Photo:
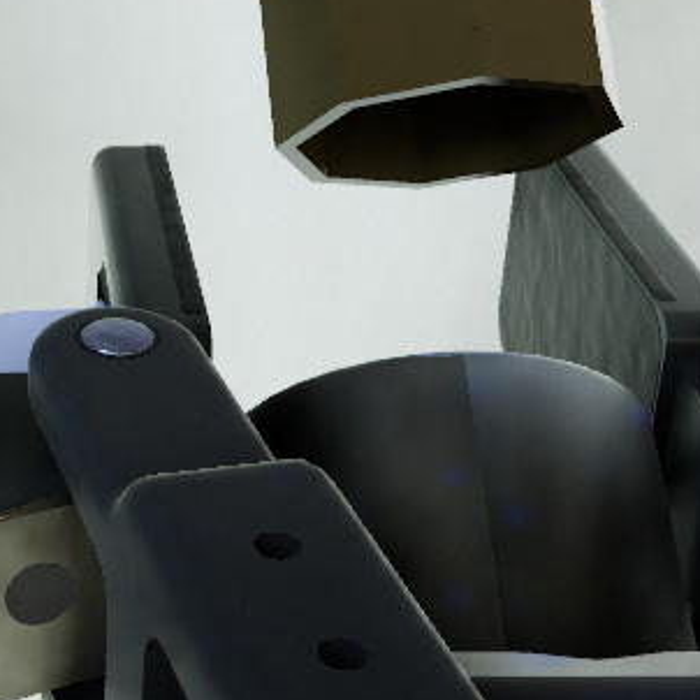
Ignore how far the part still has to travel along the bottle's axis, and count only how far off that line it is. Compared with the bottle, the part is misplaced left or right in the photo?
Left

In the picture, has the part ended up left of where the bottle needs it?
Yes

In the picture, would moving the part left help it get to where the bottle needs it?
No

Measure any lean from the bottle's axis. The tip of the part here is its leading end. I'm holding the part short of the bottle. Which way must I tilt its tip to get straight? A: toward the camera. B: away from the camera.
A

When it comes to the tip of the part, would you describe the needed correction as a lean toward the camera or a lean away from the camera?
Toward

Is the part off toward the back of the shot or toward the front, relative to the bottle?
Toward the back
